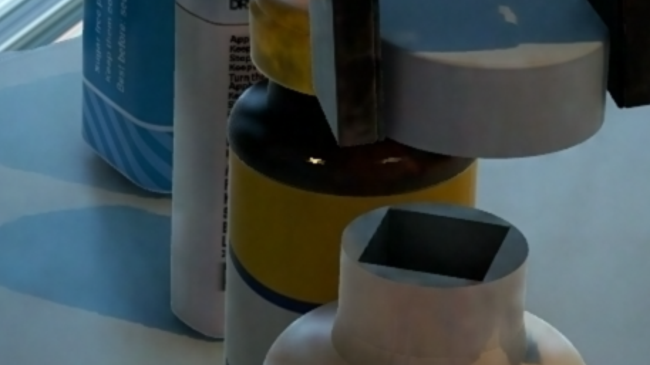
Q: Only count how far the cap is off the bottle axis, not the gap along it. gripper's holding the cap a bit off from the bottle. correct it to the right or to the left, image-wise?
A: to the left
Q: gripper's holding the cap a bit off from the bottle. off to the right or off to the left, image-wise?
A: to the right
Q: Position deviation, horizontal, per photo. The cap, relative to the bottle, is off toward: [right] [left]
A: Right
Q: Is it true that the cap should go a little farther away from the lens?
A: Yes
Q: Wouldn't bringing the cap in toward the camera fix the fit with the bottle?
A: No
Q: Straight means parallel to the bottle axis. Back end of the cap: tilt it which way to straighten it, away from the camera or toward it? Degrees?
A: Toward the camera, 2°
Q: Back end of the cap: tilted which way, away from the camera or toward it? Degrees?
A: Away from the camera, 2°
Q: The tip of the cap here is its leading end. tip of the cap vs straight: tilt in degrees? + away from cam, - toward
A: -2°
